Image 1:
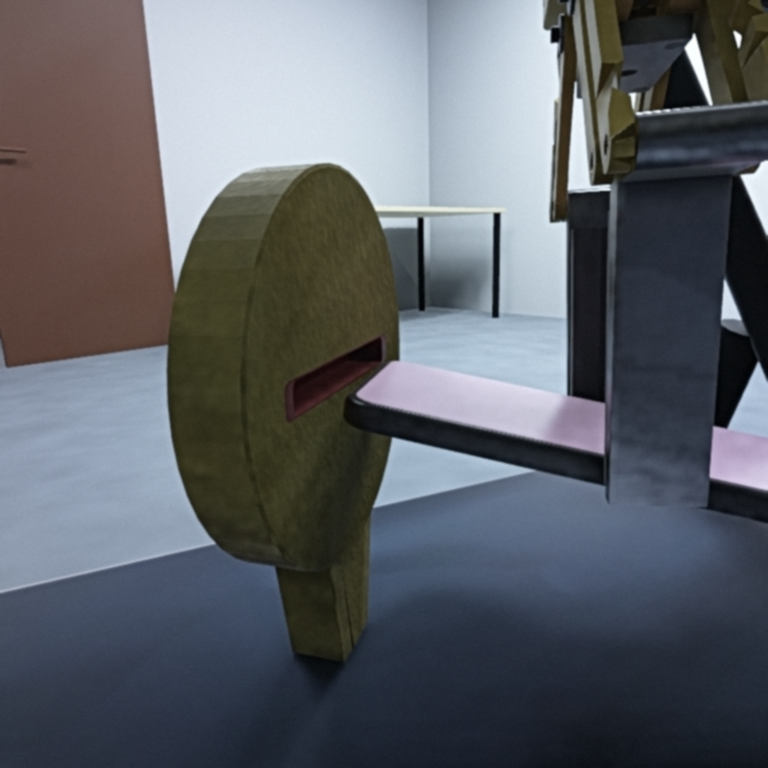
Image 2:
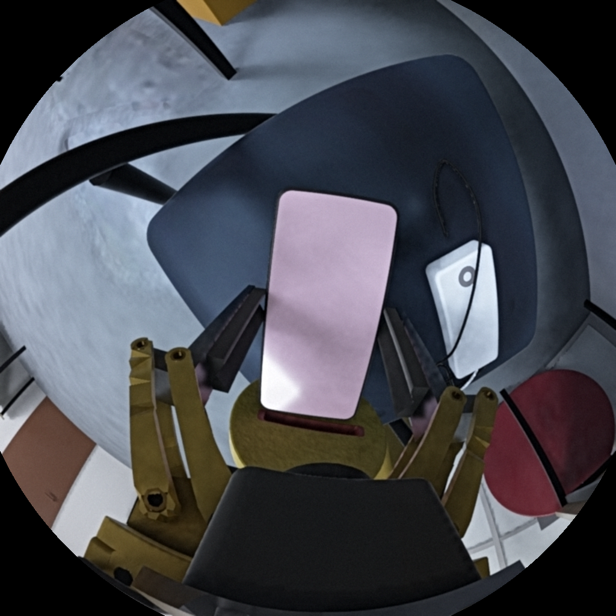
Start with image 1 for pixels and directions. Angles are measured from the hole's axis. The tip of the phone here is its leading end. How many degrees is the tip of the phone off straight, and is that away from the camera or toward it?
9°, toward the camera
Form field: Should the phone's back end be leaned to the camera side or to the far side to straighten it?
The back end should be leaned 9° to the camera side.
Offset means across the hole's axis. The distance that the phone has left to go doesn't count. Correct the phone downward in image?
No
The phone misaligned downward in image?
Yes
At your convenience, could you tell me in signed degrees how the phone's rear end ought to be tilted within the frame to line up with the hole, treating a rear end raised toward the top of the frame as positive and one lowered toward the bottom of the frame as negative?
+9°
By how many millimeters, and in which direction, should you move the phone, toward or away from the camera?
7.7 mm toward the camera
